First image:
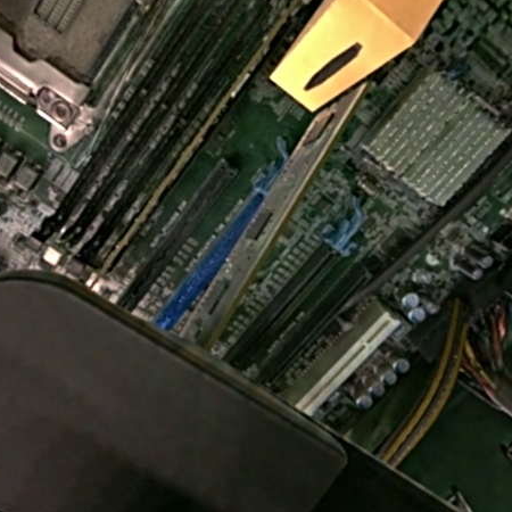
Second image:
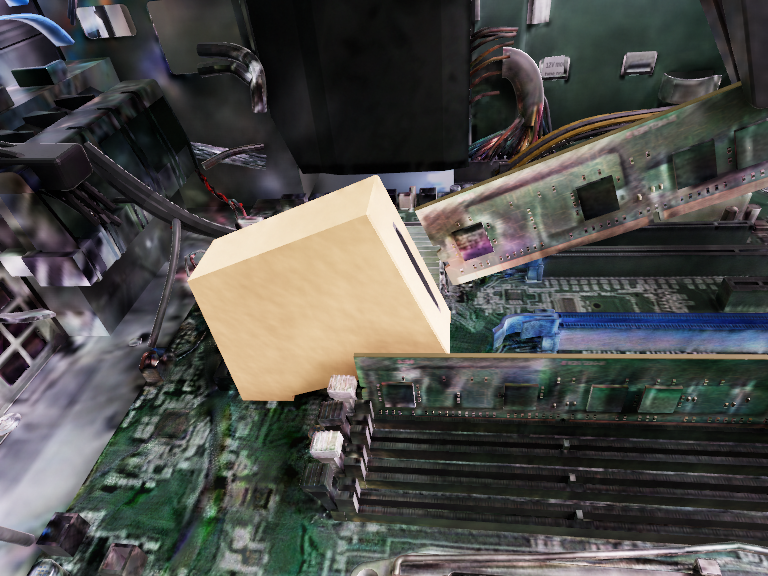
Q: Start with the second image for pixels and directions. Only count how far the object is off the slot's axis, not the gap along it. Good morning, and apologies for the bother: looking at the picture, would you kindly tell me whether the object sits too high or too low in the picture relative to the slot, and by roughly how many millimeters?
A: Too high, by 4.6 mm
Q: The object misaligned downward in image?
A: No
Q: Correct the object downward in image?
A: Yes
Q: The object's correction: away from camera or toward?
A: Toward the camera.
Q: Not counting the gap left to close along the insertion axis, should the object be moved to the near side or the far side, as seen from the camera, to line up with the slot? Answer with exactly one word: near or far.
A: near
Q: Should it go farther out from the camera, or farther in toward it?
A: Farther in toward the camera, 7.6 mm.
